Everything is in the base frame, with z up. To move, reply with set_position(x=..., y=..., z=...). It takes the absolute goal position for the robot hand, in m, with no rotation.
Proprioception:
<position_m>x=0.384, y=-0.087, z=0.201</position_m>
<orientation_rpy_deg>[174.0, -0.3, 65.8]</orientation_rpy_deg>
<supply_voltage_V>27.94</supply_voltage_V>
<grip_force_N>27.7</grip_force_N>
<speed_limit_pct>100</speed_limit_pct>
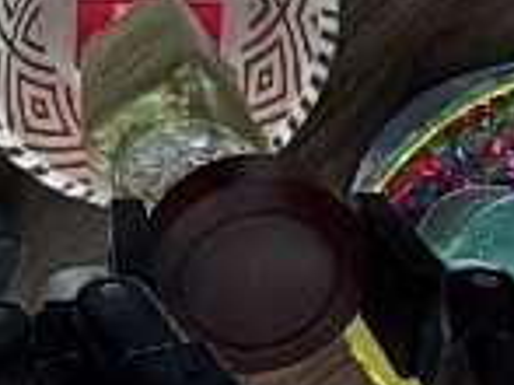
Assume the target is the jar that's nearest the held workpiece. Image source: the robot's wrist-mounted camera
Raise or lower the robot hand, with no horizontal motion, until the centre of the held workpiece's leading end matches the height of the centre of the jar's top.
set_position(x=0.384, y=-0.087, z=0.160)
